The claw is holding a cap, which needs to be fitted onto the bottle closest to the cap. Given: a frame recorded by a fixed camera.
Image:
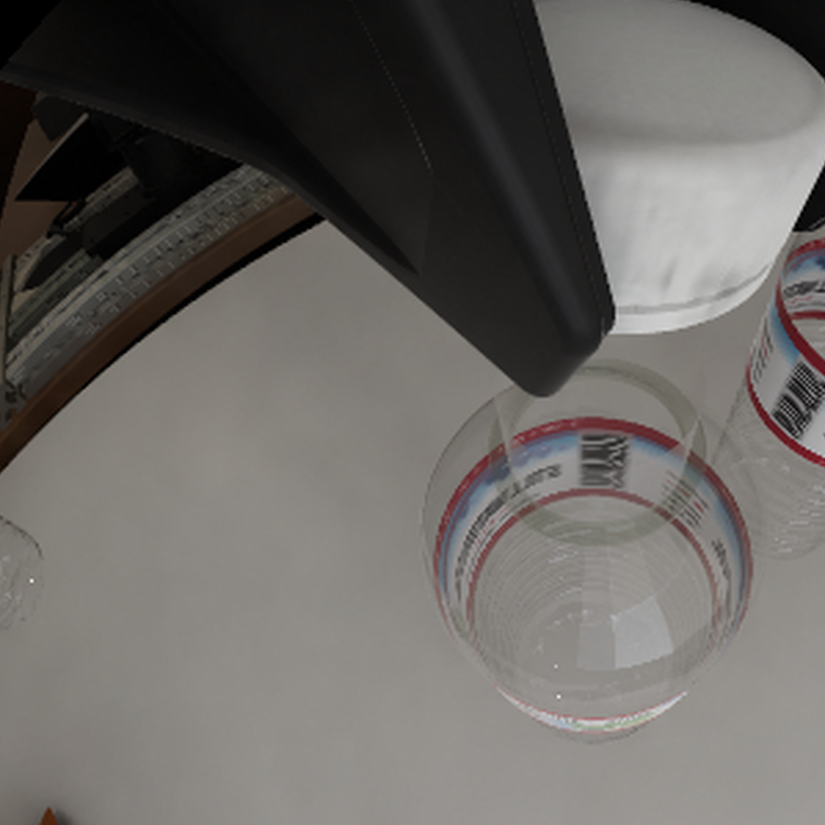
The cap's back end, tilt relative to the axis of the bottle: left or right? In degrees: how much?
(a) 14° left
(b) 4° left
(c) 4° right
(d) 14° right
c

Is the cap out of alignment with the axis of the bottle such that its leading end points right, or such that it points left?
Left
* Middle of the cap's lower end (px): [611, 202]
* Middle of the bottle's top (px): [597, 440]
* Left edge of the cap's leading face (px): [439, 198]
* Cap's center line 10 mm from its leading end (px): [629, 106]
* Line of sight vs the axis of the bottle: 32°
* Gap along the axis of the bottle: 38.4 mm
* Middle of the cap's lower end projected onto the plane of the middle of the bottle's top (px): [599, 439]
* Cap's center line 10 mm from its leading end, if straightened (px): [620, 100]
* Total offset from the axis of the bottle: 0.3 mm
